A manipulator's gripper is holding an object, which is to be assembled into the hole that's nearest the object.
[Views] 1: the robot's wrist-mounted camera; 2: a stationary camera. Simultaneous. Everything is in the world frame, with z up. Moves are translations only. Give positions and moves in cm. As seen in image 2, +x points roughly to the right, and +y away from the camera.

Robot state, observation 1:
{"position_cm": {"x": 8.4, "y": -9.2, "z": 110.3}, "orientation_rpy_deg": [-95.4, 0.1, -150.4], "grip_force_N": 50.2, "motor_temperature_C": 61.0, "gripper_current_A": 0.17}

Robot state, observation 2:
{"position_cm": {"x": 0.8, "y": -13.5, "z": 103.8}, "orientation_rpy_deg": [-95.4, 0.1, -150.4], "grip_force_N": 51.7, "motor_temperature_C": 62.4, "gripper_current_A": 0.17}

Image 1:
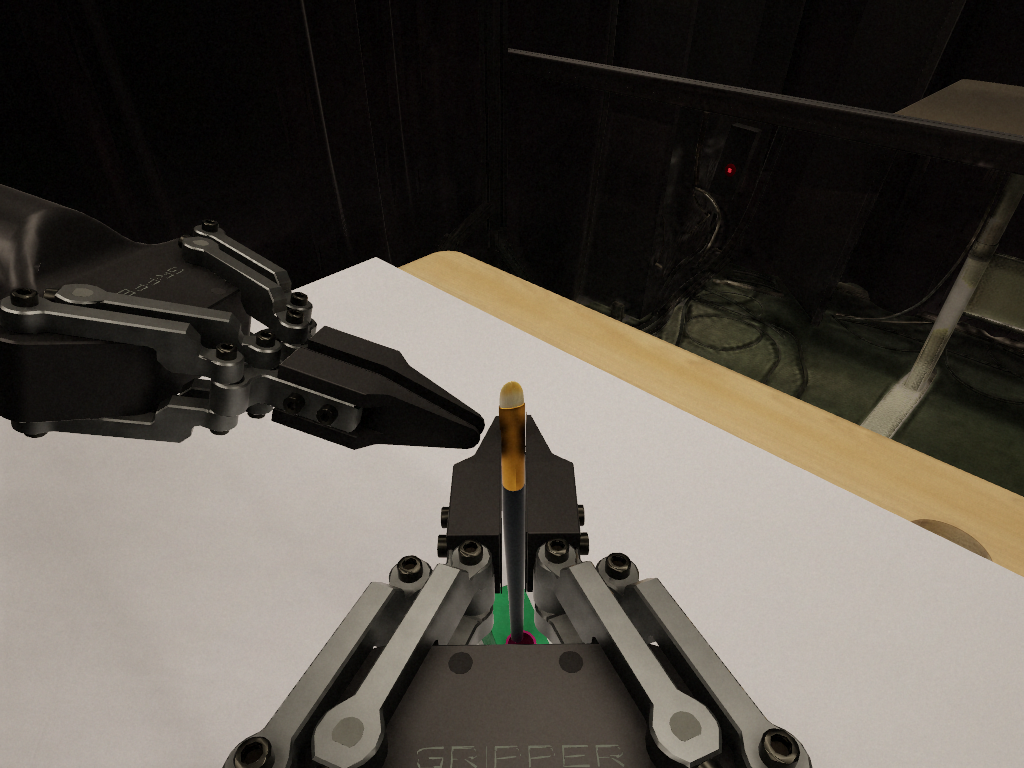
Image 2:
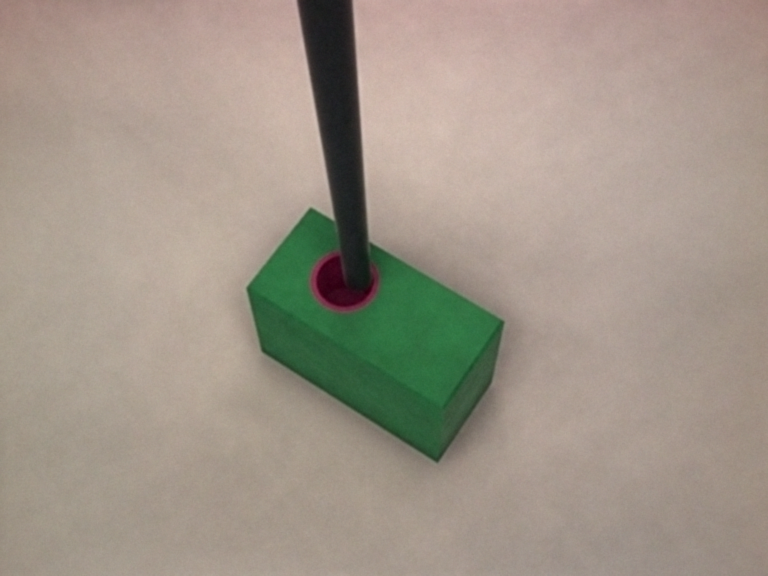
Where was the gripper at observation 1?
{"x": 8.4, "y": -9.2, "z": 110.3}
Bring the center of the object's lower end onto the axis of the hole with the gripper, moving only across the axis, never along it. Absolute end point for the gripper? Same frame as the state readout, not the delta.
{"x": 0.5, "y": -13.4, "z": 103.8}
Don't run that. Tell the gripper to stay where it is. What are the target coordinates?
{"x": 0.8, "y": -13.5, "z": 103.8}
